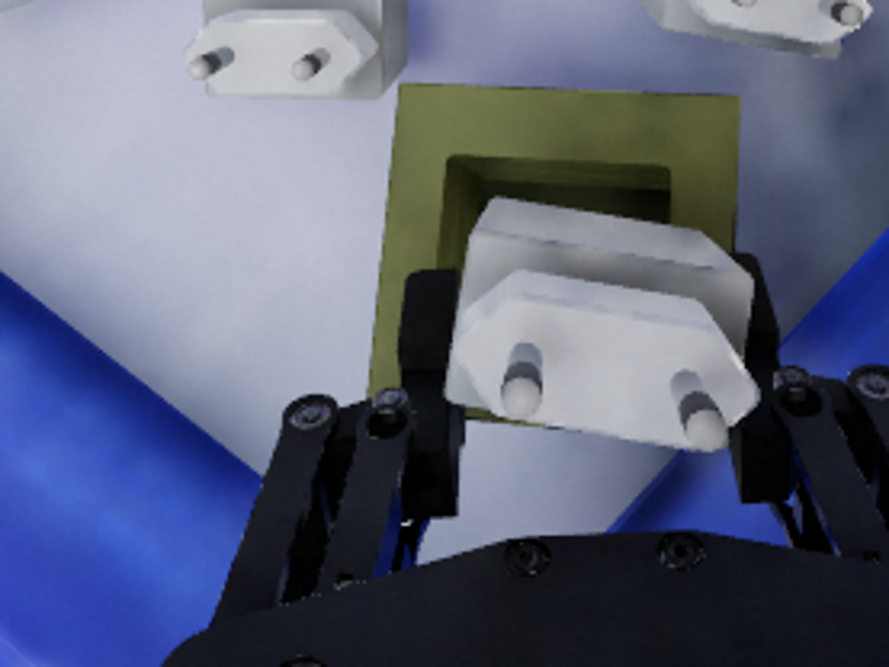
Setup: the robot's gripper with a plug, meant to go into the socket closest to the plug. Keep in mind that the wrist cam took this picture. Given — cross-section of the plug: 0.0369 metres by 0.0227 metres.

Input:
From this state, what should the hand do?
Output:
Tilt the plug's rear end 8° to the left and 12° toward the top of the picture, pivoting on its leading end. Roll it 6° anticlockwise, as seen from its rear end. Move the plug 7.3 mm to the left and 8.5 mm toward the top of the picture. Then slide it straight in.
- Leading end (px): [587, 279]
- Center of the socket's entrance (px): [551, 235]
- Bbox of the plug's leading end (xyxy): [468, 195, 706, 364]
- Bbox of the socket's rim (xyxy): [432, 154, 672, 322]
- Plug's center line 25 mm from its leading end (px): [592, 306]
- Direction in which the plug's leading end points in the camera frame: [0.05, 0.03, 1.00]
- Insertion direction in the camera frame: [0.19, 0.24, 0.95]
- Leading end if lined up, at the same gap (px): [544, 229]
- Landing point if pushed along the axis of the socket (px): [593, 282]
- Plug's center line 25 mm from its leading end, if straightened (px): [568, 269]
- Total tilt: 15°
